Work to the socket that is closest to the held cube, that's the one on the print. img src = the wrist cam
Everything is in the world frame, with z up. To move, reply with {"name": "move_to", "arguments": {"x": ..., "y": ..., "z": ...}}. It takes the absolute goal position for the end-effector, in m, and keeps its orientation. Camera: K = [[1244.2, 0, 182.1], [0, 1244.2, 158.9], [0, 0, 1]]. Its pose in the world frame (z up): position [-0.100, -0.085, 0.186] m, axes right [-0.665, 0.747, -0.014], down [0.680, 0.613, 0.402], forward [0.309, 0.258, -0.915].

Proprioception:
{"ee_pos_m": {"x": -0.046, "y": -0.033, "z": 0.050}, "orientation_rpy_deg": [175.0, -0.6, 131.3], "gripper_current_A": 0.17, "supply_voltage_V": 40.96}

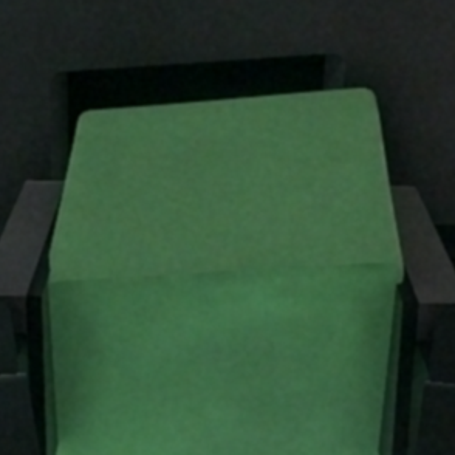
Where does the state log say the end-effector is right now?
{"x": -0.046, "y": -0.033, "z": 0.050}
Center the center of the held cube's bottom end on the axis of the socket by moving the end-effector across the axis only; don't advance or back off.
{"name": "move_to", "arguments": {"x": -0.045, "y": -0.038, "z": 0.050}}
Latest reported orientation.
[175.0, -0.6, 131.3]
